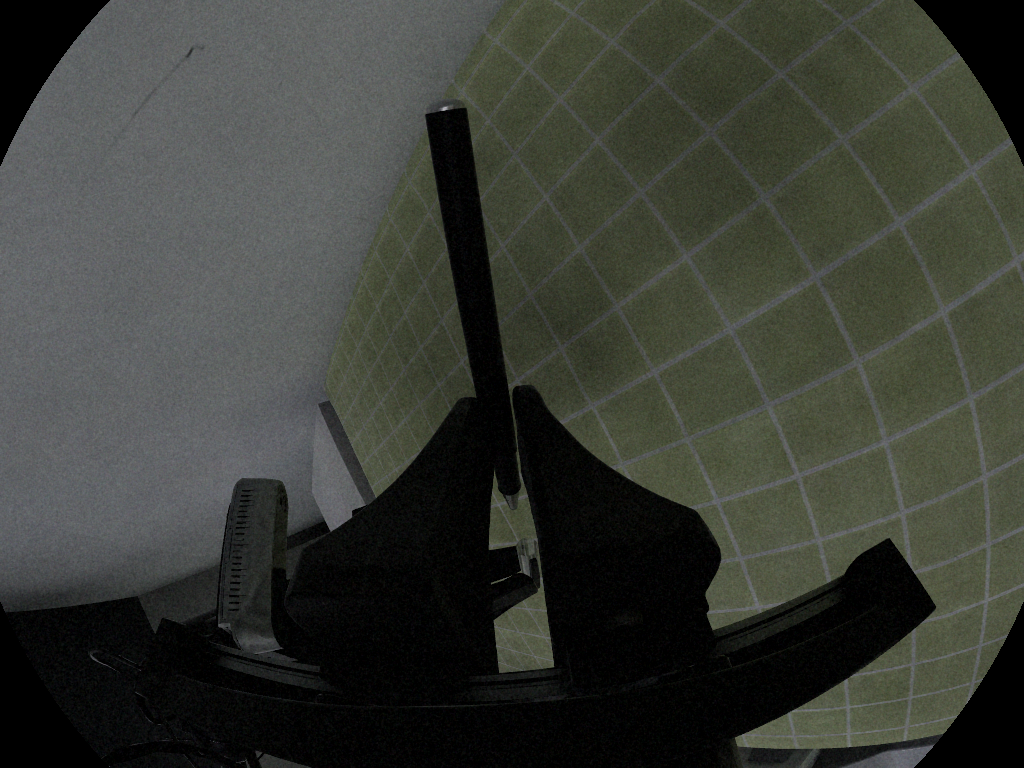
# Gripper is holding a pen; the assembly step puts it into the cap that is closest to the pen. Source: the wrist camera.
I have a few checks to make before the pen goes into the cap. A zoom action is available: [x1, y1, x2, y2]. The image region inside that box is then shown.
[460, 470, 580, 590]
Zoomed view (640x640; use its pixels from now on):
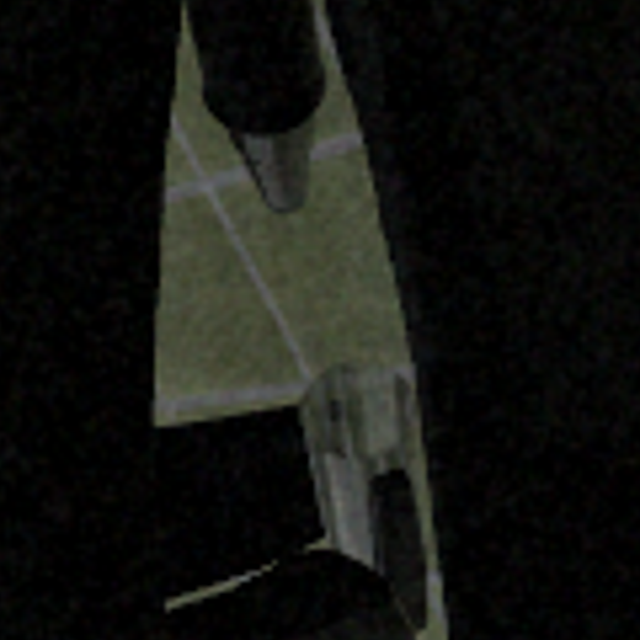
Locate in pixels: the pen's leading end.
[286, 198]
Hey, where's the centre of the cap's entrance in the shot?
[358, 409]
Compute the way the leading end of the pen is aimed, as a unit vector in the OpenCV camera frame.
[0.10, 0.75, 0.66]
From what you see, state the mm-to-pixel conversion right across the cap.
11.8
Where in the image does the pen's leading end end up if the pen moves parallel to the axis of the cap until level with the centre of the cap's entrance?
[317, 375]
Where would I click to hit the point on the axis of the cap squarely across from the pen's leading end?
[333, 236]
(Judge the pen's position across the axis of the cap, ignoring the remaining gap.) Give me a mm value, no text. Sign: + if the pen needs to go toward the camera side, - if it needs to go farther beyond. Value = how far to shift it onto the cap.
3.9
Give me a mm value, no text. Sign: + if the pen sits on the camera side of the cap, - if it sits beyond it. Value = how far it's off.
-3.9
